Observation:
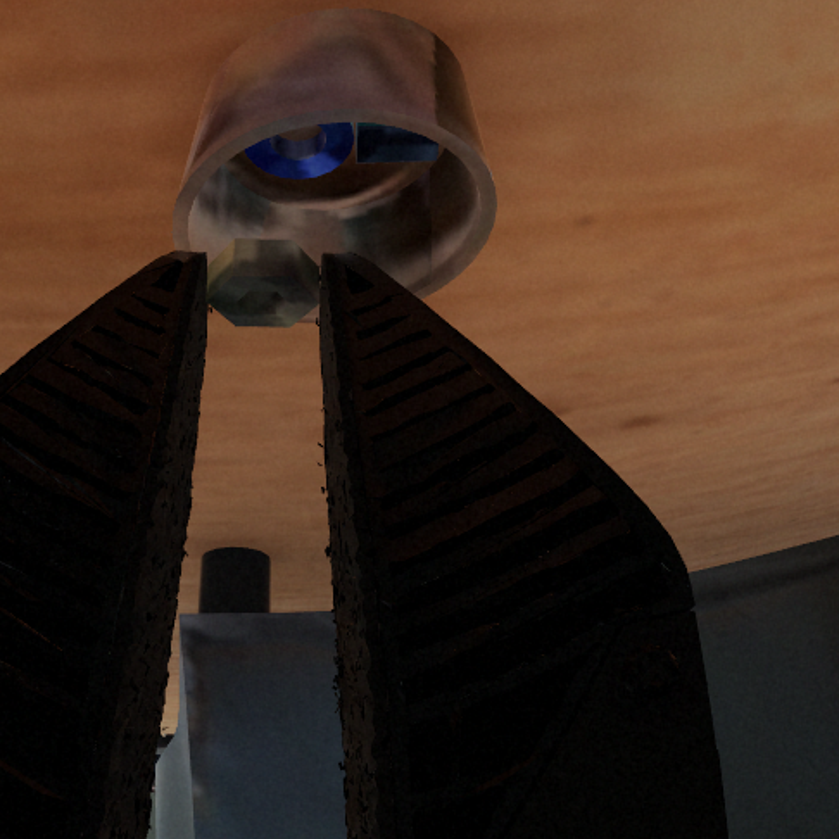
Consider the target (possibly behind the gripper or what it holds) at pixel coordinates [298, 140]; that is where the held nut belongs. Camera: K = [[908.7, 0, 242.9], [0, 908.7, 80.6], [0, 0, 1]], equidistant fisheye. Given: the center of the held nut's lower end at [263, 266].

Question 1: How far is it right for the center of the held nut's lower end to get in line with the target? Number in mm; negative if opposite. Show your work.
Leading end at [263, 266], target at [298, 140]
Gap along the axis ≈ 26.7 mm
Pushed straight on, it lands at [264, 114]
Its miss has a component of 33.8 px left
Scale that way ≈ 7.15 px/mm
Offset = 33.8 / 7.15 = 4.7 mm
Final answer: 4.7
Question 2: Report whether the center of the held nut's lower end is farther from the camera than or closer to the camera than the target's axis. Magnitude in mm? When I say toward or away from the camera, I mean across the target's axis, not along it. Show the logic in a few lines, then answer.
Leading end at [263, 266], target at [298, 140]
Gap along the axis ≈ 26.7 mm
Pushed straight on, it lands at [264, 114]
Its miss has a component of 27.4 px closer to the camera
Scale that way ≈ 5.23 px/mm
Offset = 27.4 / 5.23 = 5.2 mm
Final answer: 5.2 mm closer
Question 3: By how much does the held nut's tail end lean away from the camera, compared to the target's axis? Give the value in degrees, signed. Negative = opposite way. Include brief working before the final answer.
If it were straight, the held nut would be seen about 52° from end-on
It's seen about 57° from end-on
Its tail end leans 57 - 52 = 5° farther from the camera, so its leading end points closer to the camera
Final answer: 5
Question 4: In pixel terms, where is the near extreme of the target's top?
[298, 98]
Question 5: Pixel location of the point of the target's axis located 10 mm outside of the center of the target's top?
[300, 192]
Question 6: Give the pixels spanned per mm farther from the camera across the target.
5.1
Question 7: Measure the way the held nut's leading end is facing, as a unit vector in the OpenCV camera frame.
[0.04, -0.71, 0.71]
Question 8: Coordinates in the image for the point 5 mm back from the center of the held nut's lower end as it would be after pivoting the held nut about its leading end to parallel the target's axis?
[263, 300]
